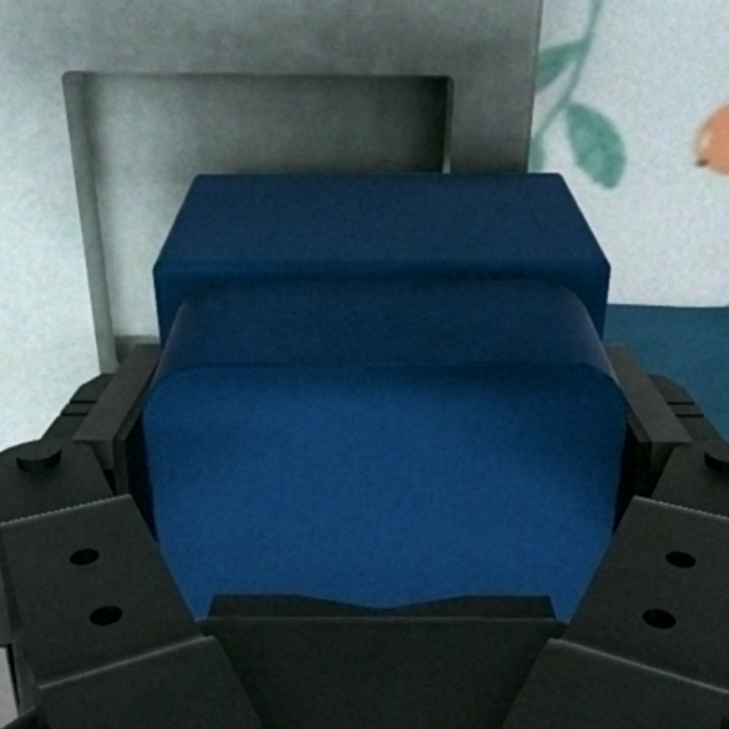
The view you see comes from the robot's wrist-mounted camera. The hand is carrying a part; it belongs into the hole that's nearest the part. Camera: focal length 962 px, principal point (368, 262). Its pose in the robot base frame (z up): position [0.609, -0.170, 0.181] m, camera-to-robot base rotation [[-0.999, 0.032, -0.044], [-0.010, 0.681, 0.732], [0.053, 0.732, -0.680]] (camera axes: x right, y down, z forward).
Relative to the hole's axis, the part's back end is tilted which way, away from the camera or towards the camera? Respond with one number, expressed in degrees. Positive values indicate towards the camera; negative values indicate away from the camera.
1
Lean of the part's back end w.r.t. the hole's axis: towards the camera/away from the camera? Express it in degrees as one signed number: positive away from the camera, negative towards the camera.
-1
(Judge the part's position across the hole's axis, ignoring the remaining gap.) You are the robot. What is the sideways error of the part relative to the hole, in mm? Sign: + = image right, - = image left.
+21.5 mm
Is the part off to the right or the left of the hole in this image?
The right
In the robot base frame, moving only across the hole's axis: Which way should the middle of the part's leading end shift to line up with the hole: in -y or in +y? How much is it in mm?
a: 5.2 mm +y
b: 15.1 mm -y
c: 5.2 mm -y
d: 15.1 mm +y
b
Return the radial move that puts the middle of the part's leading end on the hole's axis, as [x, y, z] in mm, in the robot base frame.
[20.0, -15.1, -6.7]
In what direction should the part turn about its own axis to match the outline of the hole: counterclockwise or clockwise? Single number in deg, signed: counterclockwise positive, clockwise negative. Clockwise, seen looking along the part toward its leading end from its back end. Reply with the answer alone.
-1
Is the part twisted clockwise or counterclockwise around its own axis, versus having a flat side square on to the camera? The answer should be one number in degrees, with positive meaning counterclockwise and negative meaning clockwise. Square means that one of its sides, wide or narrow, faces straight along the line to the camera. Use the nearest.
-1
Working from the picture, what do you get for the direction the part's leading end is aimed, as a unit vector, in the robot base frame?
[-0.05, 0.37, -0.93]
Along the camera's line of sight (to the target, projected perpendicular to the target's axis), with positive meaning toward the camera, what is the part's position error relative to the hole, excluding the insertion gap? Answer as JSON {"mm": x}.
{"mm": -14.4}
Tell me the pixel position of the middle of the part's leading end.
(378, 332)
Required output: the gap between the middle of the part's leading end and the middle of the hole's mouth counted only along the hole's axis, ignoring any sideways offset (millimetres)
1.0
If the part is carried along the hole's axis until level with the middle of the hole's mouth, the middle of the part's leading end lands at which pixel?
(377, 329)
